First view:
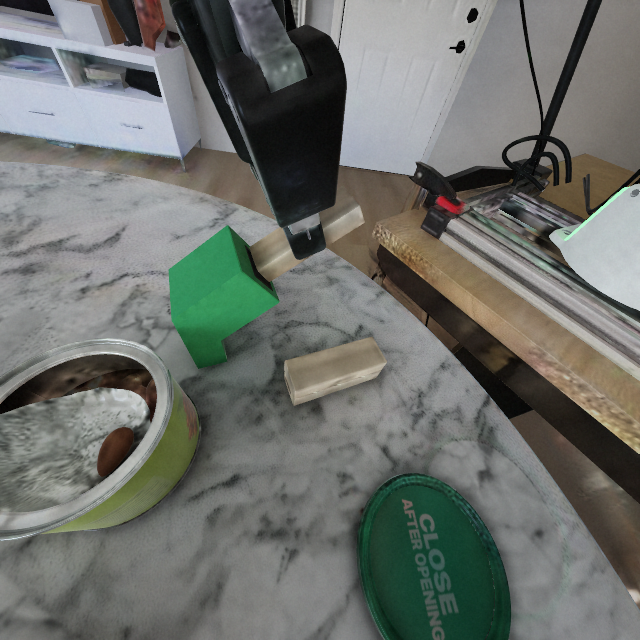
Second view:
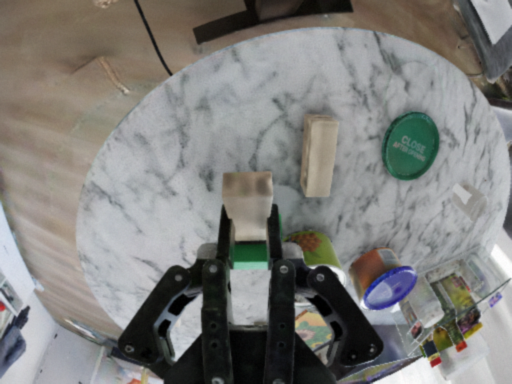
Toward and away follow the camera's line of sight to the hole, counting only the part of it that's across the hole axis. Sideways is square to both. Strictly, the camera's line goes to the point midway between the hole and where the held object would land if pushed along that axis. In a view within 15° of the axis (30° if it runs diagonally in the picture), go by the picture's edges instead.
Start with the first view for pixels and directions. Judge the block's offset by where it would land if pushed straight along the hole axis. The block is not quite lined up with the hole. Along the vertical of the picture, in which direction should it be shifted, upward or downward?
Downward

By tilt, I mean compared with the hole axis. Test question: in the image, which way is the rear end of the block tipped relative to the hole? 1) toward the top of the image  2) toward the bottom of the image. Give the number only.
2

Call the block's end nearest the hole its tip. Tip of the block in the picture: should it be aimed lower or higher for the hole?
lower

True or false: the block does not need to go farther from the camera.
True

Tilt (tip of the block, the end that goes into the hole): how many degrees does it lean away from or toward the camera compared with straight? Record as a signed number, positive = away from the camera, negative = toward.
-2°
